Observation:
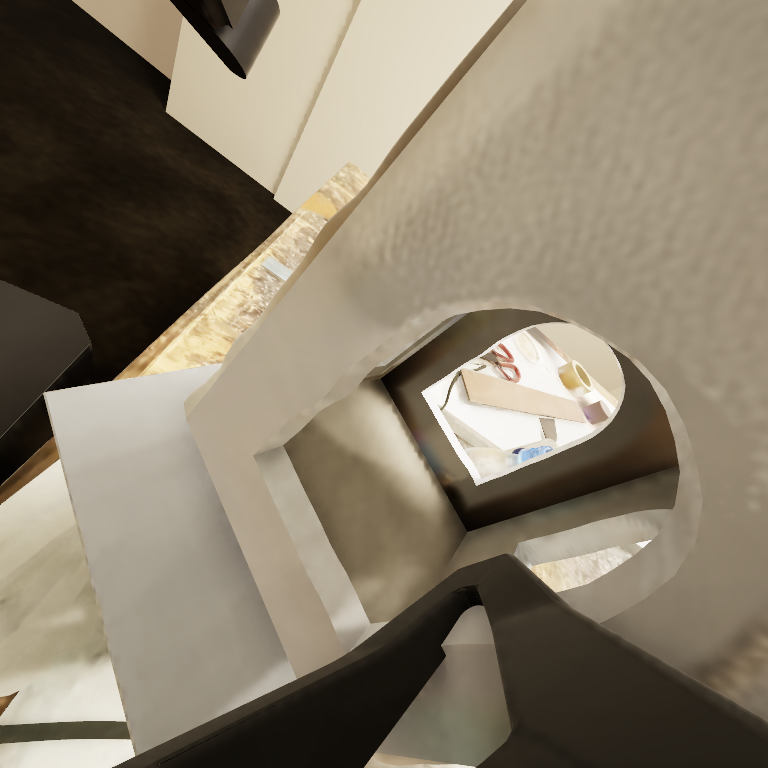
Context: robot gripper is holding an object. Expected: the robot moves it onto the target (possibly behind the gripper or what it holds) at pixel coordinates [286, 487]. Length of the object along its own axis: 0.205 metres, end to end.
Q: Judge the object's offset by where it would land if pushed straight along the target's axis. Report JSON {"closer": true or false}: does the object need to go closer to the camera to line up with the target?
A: {"closer": true}
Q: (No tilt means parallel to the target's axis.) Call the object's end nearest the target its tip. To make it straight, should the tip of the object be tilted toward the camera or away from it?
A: The tip should be tilted 12° away from the camera.
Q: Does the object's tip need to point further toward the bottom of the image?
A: No
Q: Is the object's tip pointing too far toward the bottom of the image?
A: Yes
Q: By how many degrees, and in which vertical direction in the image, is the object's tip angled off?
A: 2° down
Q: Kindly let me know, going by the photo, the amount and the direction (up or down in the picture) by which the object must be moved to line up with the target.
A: Up, 13.8 mm
